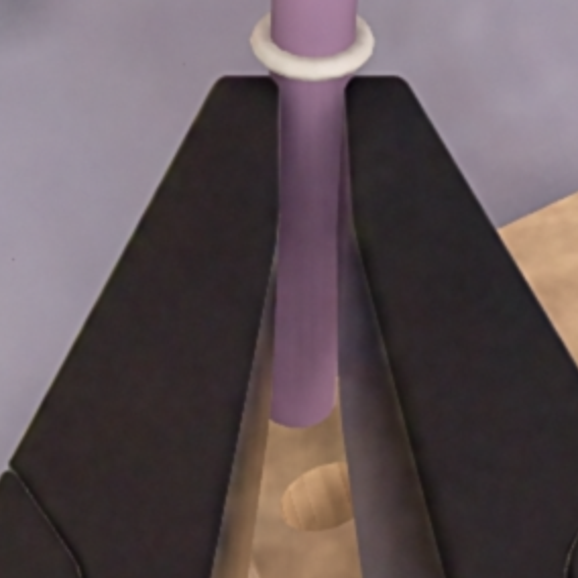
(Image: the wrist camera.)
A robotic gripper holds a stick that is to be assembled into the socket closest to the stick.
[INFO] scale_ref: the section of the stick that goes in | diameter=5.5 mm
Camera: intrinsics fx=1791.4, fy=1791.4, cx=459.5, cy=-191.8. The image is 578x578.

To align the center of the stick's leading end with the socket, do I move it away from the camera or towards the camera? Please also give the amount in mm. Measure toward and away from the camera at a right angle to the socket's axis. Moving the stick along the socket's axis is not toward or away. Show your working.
Leading end at (297, 407), socket at (326, 496)
Gap along the axis ≈ 8.4 mm
Pushed straight in, it lands at (325, 499)
Its miss has a component of 2.0 px towards the camera
Scale that way ≈ 8.7 px/mm
Offset = 2.0 / 8.7 = 0.2 mm
=> Away, 0.2 mm
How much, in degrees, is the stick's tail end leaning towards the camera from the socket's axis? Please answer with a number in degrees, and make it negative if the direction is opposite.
12
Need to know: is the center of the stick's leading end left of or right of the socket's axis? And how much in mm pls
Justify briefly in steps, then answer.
Leading end at (297, 407), socket at (326, 496)
Gap along the axis ≈ 8.4 mm
Pushed straight in, it lands at (325, 499)
Its miss has a component of 2.5 px left
Scale that way ≈ 13.68 px/mm
Offset = 2.5 / 13.68 = 0.2 mm
=> Left, 0.2 mm
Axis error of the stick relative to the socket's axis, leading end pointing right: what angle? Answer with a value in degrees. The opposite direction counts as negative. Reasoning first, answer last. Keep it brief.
Leading end at (297, 407)
30 mm back along its center line: (311, 65)
If it were straight, that would be at (186, 45)
The difference has a component of 111.5 px right
At about 15.21 px/mm, that's 111.5 / 15.21 = 7.3 mm
Its tail end leans asin(7.3 / 30) = 14° that way, so its leading end points left
=> -14
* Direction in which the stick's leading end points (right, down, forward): [-0.07, 0.89, 0.44]
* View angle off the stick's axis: 45 degrees
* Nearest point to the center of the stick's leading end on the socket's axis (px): (299, 404)
